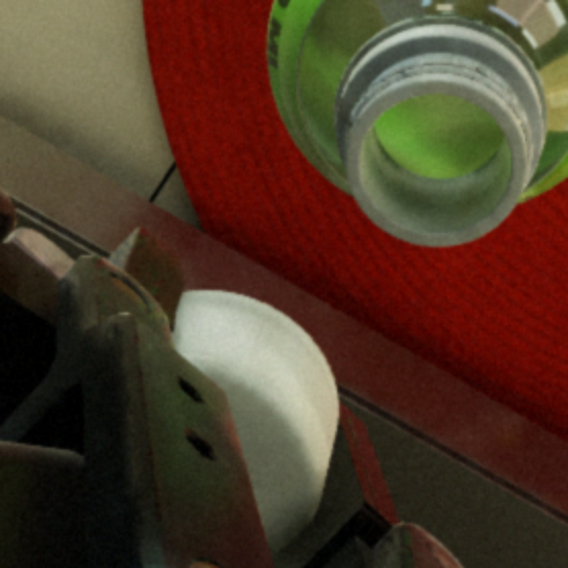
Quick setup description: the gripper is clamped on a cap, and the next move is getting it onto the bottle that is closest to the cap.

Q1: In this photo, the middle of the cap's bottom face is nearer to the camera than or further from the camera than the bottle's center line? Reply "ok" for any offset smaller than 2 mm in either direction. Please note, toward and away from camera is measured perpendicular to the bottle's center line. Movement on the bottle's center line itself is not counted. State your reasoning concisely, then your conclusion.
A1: Leading end at (219, 394), bottle at (434, 166)
Gap along the axis ≈ 37.2 mm
Pushed straight on, it lands at (268, 262)
Its miss has a component of 135.2 px further from the camera
Scale that way ≈ 6.32 px/mm
Offset = 135.2 / 6.32 = 21.4 mm
So: further

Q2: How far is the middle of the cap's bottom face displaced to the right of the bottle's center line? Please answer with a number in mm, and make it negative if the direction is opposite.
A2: -19.6
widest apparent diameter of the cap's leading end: 243 px
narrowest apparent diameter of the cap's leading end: 204 px
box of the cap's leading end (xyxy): [101, 285, 339, 495]
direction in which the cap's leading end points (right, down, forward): [0.17, -0.42, 0.89]
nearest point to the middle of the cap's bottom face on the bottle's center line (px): (418, 286)
